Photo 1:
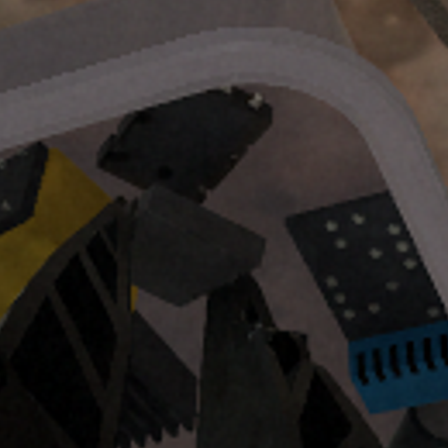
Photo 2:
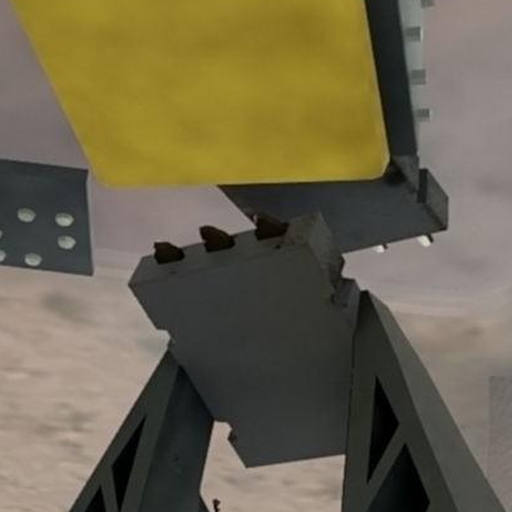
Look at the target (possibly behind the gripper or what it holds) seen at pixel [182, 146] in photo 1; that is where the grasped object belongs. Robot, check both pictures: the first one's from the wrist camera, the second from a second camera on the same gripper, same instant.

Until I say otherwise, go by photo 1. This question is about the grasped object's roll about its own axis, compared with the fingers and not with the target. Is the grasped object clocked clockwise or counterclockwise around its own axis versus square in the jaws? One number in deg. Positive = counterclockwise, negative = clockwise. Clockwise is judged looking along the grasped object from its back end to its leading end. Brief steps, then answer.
Across its leading end, its midline runs from (119, 207) to (226, 260)
Square in the fingers, that would run from (119, 207) to (226, 260)
So it's rolled about 0°
So: 0
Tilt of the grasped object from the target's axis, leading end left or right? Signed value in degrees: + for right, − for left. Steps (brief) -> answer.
Leading end at (173, 234)
10 mm back along its center line: (155, 294)
If it were straight, that would be at (167, 284)
The difference has a component of 10.3 px left
At about 6.69 px/mm, that's 10.3 / 6.69 = 1.5 mm
Its back end leans asin(1.5 / 10) = 9° that way, so its leading end points right
So: 9
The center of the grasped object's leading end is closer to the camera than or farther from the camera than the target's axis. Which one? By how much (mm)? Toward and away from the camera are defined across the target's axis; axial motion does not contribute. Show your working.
Photo 1: leading end at (173, 234), target at (182, 146)
Photo 2: leading end at (286, 333), target at (315, 188)
Let g be the gap along the axis, d the offset away from photo 1's camera, and s the offset to the right in photo 1
s ≈ 0.3 mm
In photo 1 it looks 13.5 mm out along the axis: 0.68 g + 0.74 d = 13.5
In photo 2 it looks 14.4 mm out along the axis: 0.81 g - 0.32 d + 0.49 s = 14.4
Solving: g = 18.2 mm, d = 1.5 mm
So: farther, 1.5 mm
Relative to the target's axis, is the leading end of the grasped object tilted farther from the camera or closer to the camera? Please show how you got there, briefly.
If it were straight, the grasped object would be seen about 47° from end-on
It's seen about 65° from end-on
Its back end leans 65 - 47 = 18° farther from the camera, so its leading end points closer to the camera
So: closer
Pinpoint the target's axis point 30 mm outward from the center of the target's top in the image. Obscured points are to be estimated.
(164, 286)
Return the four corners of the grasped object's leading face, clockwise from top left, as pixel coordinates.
(86, 231), (155, 181), (267, 237), (188, 281)
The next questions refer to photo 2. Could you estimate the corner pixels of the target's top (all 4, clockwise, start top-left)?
(171, 143), (342, 92), (449, 231), (292, 267)
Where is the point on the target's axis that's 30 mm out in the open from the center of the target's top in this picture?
(292, 448)
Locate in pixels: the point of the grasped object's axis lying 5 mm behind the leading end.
(273, 367)
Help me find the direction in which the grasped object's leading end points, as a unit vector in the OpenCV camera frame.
[0.27, -0.62, 0.74]
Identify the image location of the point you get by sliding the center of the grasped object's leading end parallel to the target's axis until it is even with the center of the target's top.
(300, 184)
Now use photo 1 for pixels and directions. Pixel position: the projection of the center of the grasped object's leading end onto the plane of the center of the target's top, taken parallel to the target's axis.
(183, 154)
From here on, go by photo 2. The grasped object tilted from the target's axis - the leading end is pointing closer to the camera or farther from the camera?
farther
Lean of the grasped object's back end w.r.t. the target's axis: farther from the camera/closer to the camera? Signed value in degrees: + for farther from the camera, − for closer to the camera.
-18
